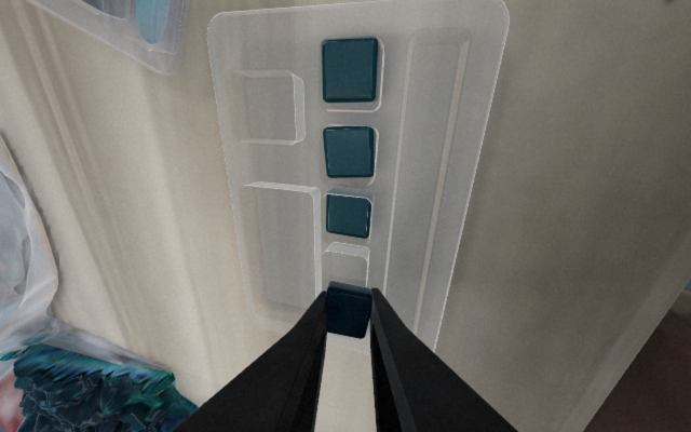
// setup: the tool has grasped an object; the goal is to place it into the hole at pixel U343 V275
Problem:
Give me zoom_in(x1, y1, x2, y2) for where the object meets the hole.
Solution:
zoom_in(300, 220, 450, 370)
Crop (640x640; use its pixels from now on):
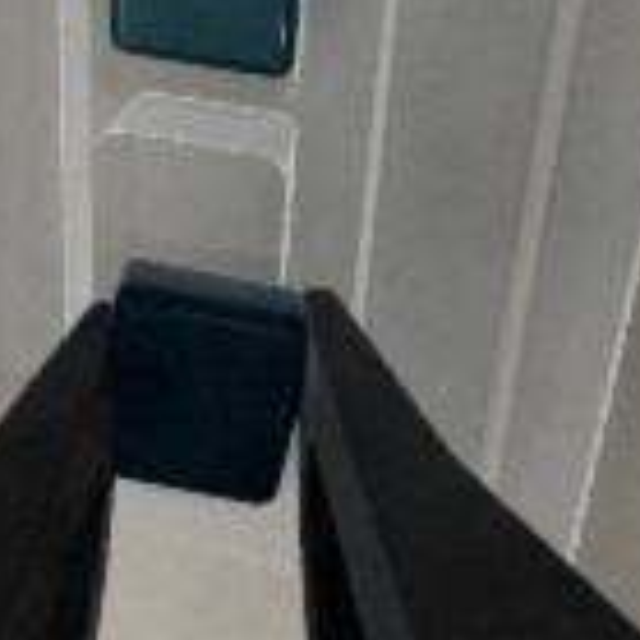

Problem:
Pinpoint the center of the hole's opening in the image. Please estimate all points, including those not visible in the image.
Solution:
(184, 234)

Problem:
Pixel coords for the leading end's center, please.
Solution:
(197, 354)

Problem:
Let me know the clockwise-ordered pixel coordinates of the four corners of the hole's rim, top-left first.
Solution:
(89, 128), (290, 161), (276, 338), (90, 300)

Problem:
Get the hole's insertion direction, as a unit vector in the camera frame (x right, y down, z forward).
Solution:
[0.25, -0.35, 0.90]

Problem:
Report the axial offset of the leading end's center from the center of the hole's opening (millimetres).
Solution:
7

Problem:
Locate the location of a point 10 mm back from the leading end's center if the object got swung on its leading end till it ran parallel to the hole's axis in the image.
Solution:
(172, 423)

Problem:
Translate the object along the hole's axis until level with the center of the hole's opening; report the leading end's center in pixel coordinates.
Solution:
(213, 310)

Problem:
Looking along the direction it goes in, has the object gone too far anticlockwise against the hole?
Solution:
No

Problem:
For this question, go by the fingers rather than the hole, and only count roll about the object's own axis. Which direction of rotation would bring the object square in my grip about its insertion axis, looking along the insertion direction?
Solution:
Counterclockwise

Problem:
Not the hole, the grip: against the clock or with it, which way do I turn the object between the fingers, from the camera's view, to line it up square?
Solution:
against

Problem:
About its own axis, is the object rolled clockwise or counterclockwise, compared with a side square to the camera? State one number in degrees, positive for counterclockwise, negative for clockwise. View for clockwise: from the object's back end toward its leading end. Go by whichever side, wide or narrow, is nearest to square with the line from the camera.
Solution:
-11

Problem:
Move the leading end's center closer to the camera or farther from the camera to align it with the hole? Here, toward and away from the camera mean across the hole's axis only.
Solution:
Closer

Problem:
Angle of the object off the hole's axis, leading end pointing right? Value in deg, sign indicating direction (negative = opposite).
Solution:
-9

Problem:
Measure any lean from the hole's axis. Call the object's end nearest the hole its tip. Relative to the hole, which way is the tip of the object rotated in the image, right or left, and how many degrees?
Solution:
Left, 9 degrees

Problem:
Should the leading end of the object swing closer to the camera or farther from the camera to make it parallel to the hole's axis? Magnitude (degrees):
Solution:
17° closer

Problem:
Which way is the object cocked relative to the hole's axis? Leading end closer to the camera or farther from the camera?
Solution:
Farther

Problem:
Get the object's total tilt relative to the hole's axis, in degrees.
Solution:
19
